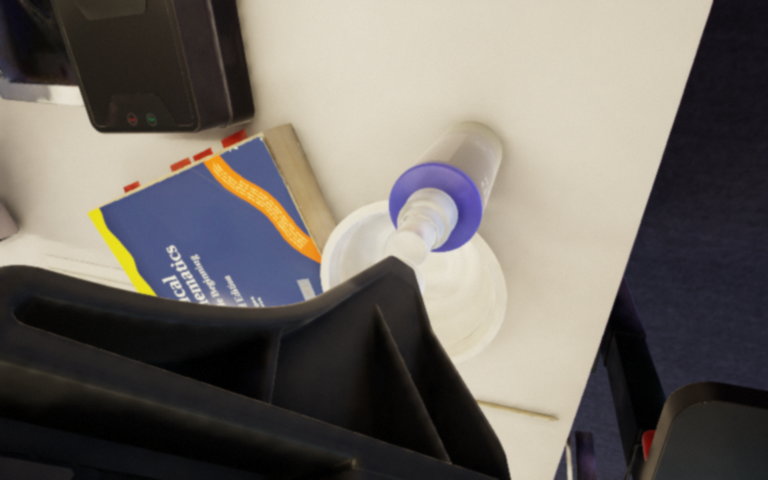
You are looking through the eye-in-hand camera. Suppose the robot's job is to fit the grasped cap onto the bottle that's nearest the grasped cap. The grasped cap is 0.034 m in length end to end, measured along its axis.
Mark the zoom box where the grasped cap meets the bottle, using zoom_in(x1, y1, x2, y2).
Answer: zoom_in(330, 220, 450, 340)
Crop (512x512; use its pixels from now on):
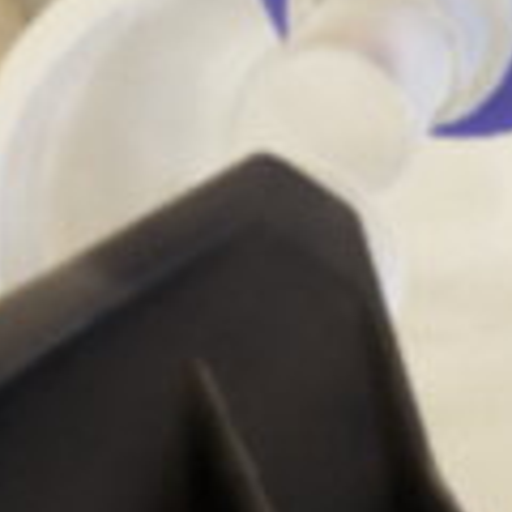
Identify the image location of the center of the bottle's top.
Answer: (331, 128)
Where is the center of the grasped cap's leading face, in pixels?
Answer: (287, 257)
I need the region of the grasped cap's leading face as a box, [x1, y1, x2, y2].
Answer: [174, 149, 405, 360]
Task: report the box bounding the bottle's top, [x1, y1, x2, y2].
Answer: [250, 50, 414, 204]
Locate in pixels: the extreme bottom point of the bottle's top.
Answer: (329, 204)
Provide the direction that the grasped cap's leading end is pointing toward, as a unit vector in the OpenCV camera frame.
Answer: [0.31, -0.41, 0.86]
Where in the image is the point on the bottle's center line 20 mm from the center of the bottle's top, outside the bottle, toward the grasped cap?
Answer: (273, 219)
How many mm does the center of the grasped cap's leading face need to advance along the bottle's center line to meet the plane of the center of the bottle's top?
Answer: 21.6 mm
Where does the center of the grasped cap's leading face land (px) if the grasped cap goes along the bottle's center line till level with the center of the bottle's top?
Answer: (348, 156)
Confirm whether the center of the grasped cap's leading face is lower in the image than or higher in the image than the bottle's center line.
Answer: lower
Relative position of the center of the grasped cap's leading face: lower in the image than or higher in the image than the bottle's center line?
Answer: lower
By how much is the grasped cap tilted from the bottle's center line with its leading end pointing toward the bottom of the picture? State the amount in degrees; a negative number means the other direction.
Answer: -1
